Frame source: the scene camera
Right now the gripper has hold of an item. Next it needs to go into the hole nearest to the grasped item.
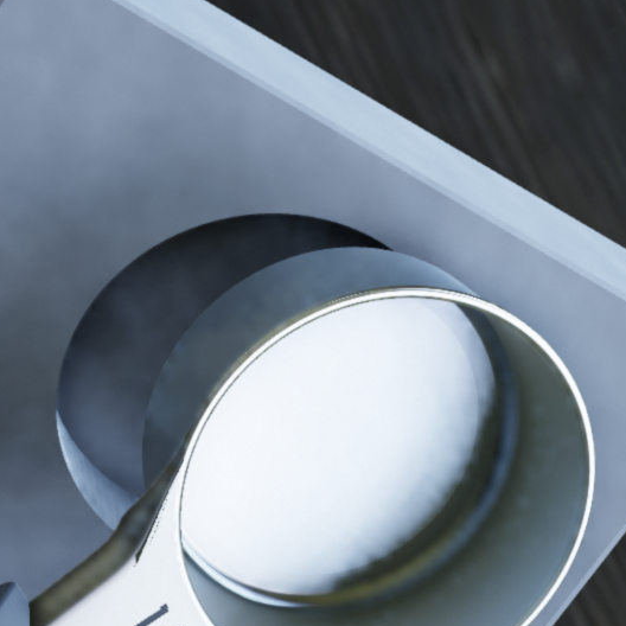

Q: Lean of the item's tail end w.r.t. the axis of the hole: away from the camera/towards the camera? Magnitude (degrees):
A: Towards, 2.7 degrees
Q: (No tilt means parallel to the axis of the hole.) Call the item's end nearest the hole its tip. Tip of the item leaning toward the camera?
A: No
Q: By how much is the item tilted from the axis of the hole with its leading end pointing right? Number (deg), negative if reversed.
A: -10.6
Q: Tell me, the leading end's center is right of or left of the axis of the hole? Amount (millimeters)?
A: Right, 8 mm
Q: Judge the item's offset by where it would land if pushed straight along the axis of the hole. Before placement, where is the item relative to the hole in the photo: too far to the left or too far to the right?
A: It's too far to the right.
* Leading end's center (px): (328, 428)
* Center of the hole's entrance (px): (260, 398)
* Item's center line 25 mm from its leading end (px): (385, 497)
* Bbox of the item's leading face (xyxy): [140, 244, 512, 607]
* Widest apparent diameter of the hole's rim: 410 px
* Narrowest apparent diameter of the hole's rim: 358 px
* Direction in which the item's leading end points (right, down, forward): [-0.30, -0.33, 0.89]
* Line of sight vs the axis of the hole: 28.6 degrees
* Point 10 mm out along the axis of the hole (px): (269, 432)
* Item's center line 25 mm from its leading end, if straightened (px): (354, 515)
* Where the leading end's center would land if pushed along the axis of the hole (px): (316, 388)
